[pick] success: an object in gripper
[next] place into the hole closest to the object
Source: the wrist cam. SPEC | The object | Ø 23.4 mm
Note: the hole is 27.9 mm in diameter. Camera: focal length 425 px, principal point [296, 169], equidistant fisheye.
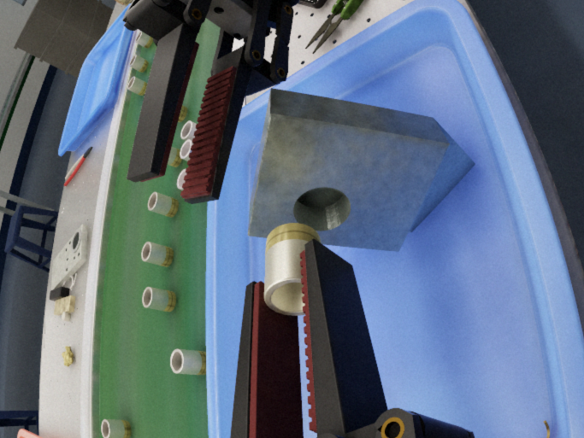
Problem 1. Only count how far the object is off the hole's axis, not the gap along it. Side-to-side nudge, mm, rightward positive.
14.3 mm

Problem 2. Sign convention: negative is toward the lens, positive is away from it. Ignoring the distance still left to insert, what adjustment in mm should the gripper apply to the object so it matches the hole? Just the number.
7.1

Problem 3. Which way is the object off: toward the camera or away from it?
Toward the camera, 7.1 mm.

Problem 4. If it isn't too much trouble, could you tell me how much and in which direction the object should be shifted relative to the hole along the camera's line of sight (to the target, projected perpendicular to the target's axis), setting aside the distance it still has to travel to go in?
7.1 mm away from the camera
